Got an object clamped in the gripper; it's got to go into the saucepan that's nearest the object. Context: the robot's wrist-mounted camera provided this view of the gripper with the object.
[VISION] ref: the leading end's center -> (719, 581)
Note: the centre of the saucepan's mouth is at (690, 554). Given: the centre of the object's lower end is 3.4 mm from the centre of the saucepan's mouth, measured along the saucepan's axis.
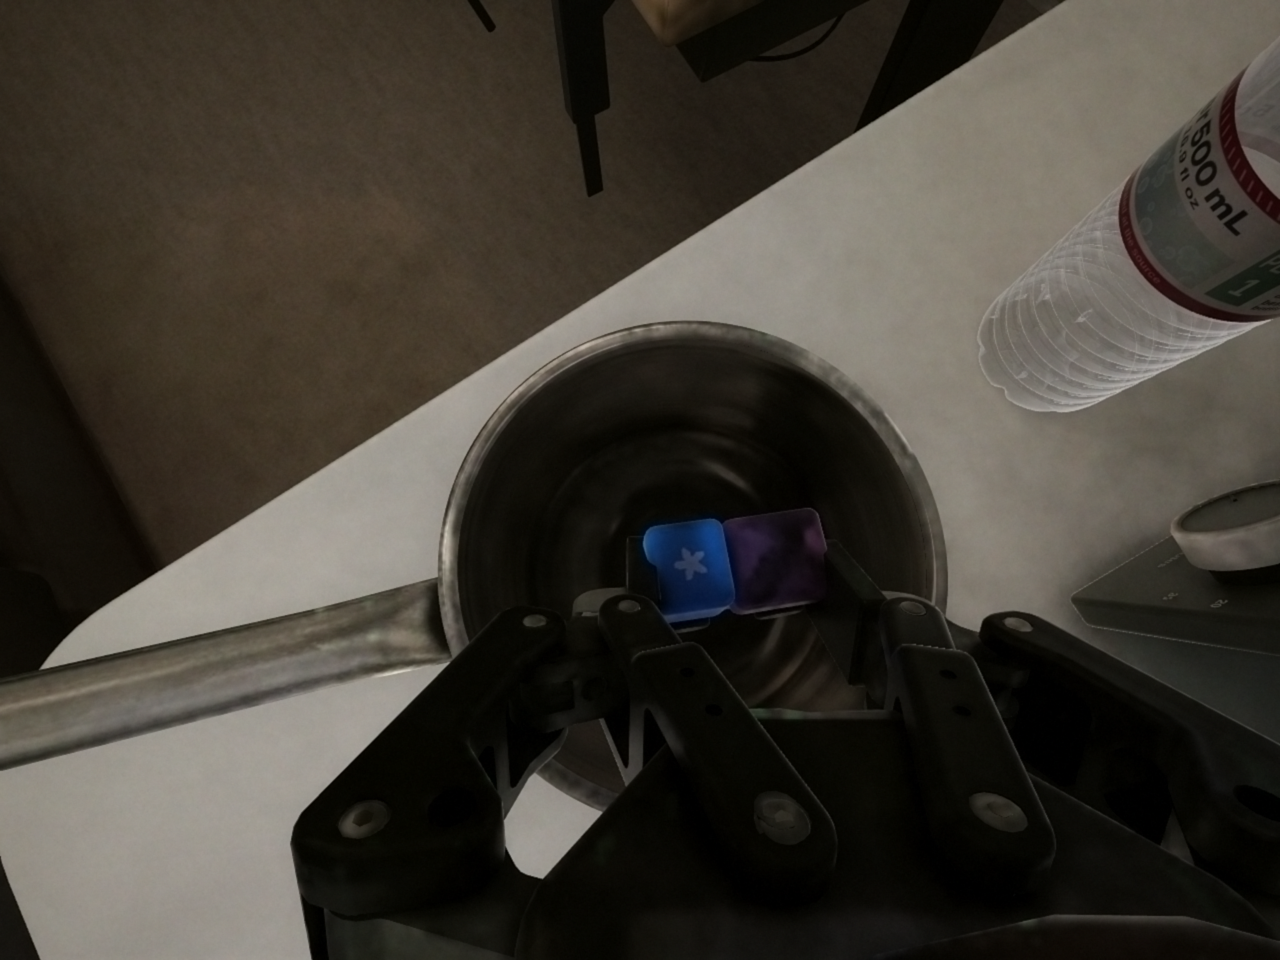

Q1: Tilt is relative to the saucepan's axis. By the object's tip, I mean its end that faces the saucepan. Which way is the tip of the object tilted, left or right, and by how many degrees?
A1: Left, 3.8 degrees

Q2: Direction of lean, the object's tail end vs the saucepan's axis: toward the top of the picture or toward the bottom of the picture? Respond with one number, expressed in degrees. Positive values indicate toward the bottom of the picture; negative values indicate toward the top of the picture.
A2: -8.7

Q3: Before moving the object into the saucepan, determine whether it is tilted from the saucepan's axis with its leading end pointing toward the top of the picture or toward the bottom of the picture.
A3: Down

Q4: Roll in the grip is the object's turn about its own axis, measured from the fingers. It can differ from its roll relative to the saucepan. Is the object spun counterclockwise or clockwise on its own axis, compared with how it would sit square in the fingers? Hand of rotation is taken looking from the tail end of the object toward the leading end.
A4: Counterclockwise

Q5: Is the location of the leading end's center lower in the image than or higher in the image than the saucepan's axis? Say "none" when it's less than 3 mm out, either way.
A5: Lower

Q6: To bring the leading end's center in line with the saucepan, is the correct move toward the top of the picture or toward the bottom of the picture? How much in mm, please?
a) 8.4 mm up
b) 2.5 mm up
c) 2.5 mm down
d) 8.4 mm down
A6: a
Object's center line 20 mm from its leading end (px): (732, 566)
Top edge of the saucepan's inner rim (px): (687, 331)
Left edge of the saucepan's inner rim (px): (452, 554)
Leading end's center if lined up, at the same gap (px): (691, 553)
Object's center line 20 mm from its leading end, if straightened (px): (727, 578)
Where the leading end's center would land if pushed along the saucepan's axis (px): (718, 581)
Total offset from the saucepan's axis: 11.7 mm
